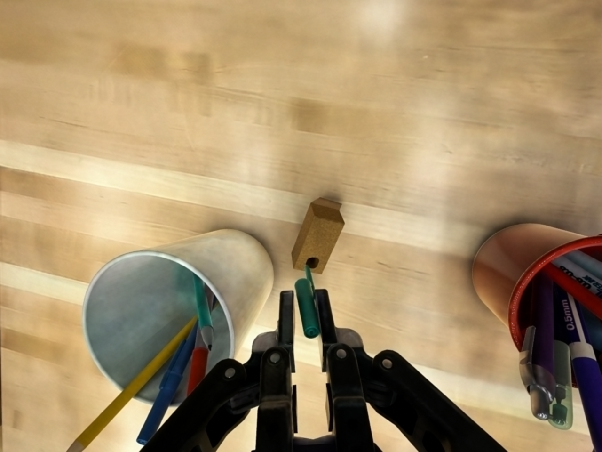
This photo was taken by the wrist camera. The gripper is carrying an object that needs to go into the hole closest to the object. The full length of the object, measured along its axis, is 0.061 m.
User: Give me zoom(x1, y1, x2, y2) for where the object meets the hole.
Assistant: zoom(240, 200, 340, 300)
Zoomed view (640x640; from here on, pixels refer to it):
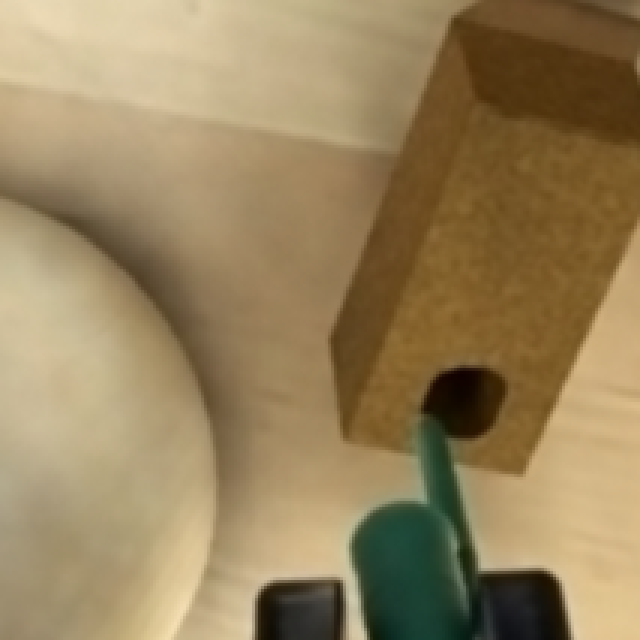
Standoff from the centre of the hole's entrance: 12 mm

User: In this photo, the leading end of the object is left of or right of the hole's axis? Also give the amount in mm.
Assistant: 4 mm left

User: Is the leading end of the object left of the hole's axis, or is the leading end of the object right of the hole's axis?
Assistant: Left
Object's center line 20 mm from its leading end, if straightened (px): (451, 558)
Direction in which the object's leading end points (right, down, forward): [-0.09, -0.41, 0.91]

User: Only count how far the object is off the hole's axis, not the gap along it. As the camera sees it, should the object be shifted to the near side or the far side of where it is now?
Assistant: the far side

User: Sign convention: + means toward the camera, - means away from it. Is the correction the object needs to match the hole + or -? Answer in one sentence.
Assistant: The correction is -.
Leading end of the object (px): (425, 424)

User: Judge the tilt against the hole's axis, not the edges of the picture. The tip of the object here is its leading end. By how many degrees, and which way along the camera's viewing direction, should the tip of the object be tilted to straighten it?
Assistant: 7° toward the camera
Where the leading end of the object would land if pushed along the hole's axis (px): (412, 356)
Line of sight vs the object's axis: 32°
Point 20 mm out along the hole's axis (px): (490, 524)
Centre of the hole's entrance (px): (462, 402)
